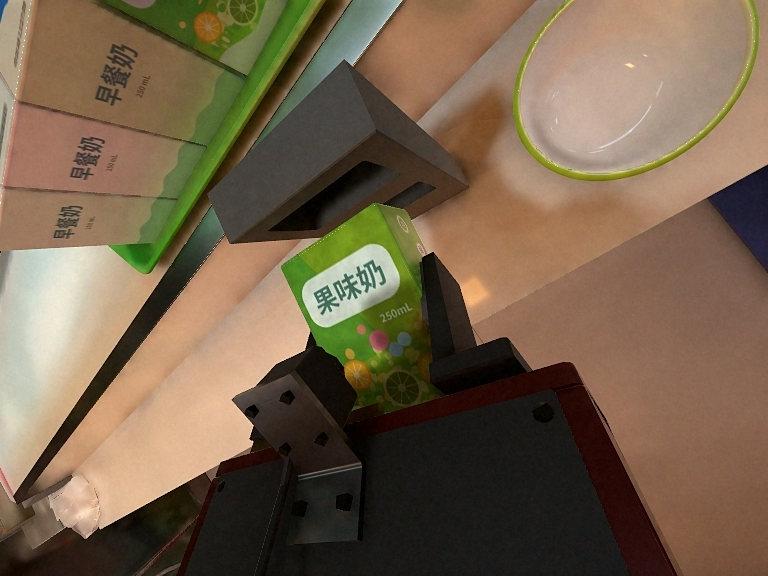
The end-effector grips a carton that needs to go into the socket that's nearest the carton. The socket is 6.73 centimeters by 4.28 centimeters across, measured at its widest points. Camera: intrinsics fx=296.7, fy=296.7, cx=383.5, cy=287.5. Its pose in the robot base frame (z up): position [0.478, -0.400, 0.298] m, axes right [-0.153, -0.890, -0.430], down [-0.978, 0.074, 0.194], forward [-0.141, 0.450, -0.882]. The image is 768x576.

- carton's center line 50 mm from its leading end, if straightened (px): (381, 318)
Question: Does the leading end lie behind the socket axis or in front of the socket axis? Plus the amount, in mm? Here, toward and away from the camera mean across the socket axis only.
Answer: behind, 4.5 mm
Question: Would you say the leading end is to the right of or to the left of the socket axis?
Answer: left
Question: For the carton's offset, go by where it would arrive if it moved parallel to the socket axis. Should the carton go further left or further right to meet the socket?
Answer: right
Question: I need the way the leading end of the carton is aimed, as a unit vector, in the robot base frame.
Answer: [0.94, 0.34, -0.01]
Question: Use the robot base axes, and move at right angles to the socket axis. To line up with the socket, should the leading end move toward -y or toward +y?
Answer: -y
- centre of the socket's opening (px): (335, 202)
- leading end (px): (343, 236)
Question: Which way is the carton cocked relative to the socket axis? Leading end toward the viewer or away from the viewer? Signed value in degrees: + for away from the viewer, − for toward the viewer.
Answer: 2
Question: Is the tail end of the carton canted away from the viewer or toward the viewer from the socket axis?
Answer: toward
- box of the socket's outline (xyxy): [265, 159, 402, 232]
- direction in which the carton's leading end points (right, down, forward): [-0.44, -0.90, 0.03]
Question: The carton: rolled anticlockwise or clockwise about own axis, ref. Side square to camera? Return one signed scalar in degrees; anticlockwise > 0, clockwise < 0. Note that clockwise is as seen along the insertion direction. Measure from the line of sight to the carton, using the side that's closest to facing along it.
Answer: 28
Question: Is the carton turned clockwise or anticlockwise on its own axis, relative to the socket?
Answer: clockwise
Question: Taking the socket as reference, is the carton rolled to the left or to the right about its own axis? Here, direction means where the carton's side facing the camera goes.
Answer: right
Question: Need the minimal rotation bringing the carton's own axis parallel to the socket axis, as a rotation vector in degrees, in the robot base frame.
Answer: [0, -1, -2]
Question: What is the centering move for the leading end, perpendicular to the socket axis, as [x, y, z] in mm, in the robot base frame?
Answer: [1.6, -5.0, 2.1]
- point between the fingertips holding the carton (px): (382, 302)
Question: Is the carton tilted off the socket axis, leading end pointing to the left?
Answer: yes
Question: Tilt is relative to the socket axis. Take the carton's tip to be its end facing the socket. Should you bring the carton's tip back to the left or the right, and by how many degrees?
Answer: The right, 2°
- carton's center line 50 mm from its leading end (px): (383, 318)
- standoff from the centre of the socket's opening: 17.3 mm
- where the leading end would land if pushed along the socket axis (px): (330, 207)
